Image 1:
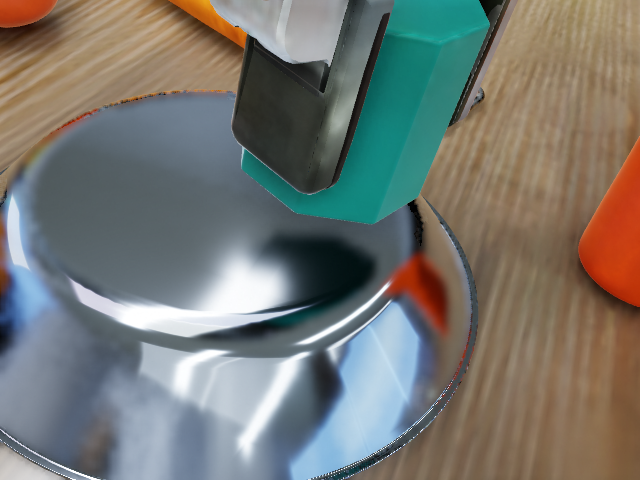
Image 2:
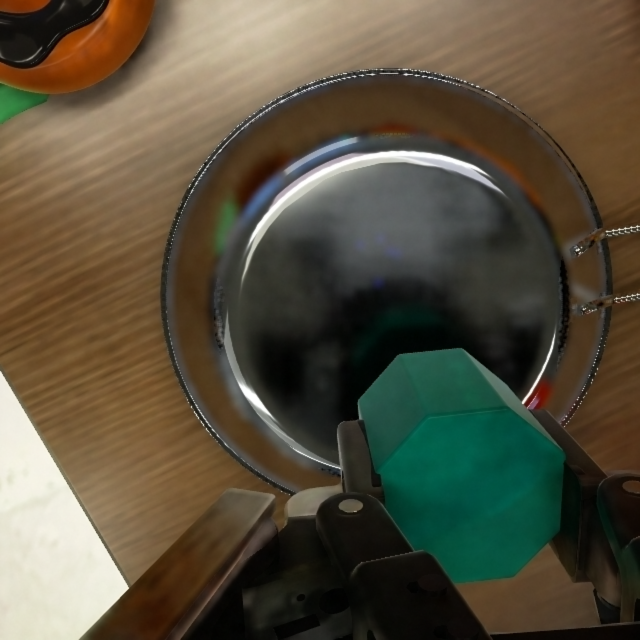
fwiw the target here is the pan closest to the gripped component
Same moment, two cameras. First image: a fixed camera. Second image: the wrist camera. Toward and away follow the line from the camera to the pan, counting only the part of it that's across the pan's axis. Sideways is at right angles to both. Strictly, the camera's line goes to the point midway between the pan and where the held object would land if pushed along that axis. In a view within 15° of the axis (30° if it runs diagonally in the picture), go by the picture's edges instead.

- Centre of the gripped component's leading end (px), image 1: [329, 162]
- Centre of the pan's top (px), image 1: [223, 188]
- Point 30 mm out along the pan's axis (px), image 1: [230, 74]
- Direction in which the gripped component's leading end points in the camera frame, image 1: [-0.22, 0.72, 0.66]
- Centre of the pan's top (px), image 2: [388, 321]
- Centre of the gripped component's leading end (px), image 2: [433, 421]
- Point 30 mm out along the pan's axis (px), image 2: [398, 346]
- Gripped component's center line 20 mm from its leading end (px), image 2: [450, 456]
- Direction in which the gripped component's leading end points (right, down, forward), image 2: [-0.03, -0.25, 0.97]
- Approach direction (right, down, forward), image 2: [0.02, -0.18, 0.98]
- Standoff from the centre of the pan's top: 17 mm
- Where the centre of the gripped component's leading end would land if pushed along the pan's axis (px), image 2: [425, 400]
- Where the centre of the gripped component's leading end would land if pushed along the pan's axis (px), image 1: [318, 224]
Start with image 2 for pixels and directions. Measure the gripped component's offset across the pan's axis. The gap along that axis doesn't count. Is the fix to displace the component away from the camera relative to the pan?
No
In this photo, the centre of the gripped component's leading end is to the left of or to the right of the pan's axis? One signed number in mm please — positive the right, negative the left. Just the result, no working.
1
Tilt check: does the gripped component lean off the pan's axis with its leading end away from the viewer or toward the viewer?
Toward
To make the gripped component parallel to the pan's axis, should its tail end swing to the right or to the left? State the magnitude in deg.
1.4° left
